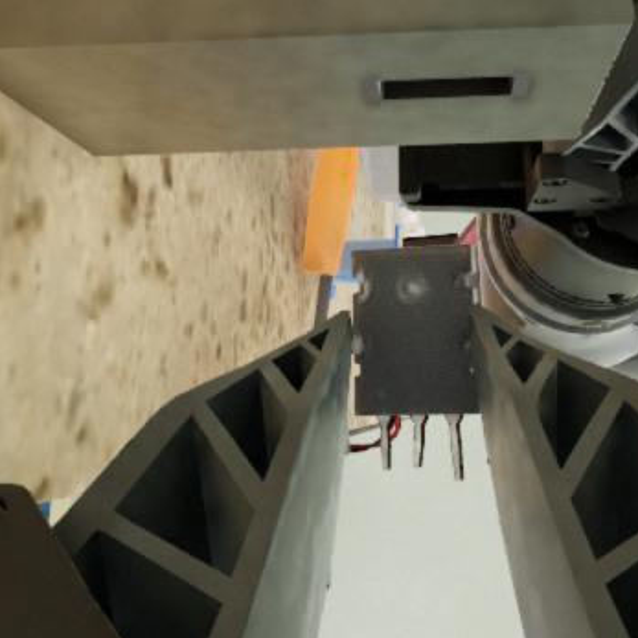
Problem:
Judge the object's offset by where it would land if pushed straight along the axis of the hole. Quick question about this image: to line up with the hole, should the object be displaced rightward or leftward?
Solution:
It should be displaced rightward.
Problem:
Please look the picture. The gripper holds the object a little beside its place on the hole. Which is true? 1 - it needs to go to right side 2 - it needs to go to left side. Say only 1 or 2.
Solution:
1
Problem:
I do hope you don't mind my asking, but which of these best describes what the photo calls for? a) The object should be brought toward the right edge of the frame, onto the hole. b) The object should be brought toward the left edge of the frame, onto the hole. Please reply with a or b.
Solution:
a
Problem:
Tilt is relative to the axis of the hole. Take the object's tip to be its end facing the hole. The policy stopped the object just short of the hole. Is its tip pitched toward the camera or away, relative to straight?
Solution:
Its tip is pitched toward the camera.
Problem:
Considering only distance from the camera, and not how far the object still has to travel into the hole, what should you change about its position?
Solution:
Move it closer to the camera
